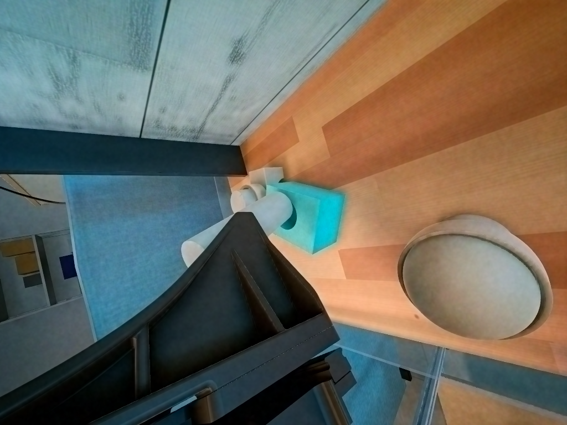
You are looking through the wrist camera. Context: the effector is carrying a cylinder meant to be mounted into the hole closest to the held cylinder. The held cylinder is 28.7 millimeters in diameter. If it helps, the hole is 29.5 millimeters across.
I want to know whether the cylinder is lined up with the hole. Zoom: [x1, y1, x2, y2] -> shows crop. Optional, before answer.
[230, 160, 330, 260]
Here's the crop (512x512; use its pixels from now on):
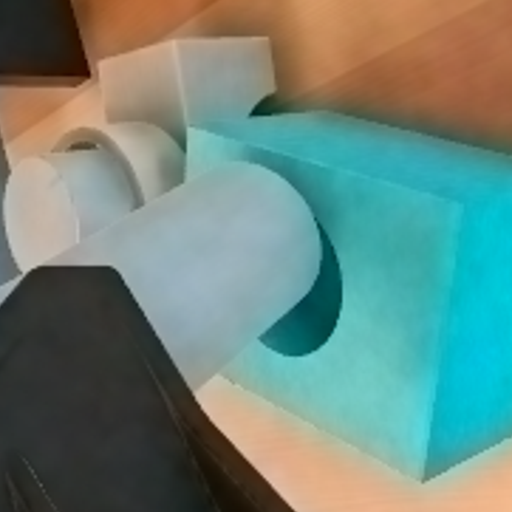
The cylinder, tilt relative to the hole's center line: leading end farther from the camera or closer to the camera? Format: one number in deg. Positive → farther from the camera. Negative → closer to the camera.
+11.9
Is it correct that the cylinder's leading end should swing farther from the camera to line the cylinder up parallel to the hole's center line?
no
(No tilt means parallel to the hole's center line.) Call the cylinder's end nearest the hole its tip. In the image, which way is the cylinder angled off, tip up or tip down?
Tip up
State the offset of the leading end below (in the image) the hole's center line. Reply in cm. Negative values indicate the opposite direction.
-0.8
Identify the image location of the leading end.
(250, 237)
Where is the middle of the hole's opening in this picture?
(282, 278)
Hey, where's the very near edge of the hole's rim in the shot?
(339, 266)
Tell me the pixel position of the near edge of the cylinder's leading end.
(314, 217)
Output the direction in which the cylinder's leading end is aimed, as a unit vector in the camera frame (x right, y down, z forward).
[0.48, -0.38, 0.79]
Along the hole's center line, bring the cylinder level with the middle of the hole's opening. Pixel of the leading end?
(271, 233)
